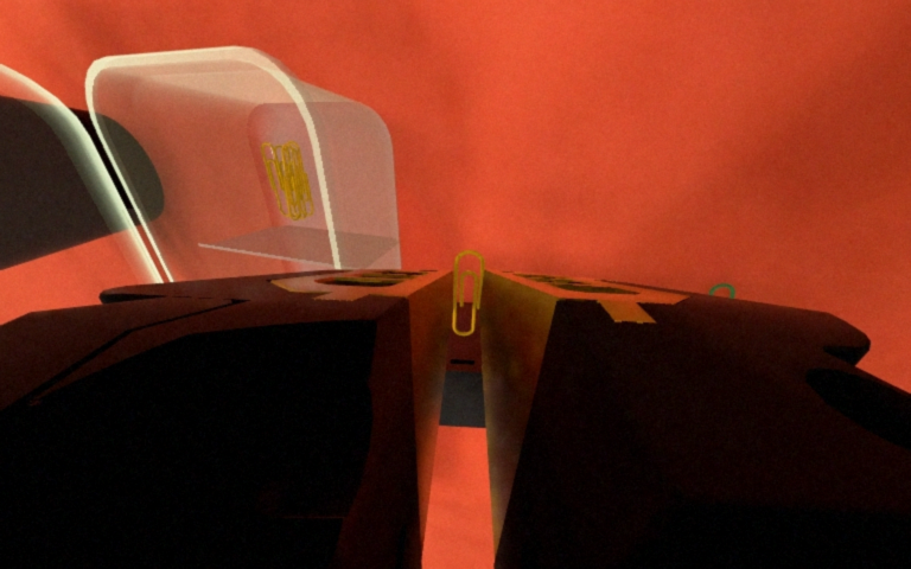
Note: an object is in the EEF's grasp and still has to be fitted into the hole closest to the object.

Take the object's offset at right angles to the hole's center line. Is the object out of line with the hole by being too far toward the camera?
No
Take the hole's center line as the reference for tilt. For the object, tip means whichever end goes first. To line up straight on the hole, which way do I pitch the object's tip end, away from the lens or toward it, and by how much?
Toward the lens, 10°
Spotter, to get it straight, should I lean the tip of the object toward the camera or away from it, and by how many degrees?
Toward the camera, 10°
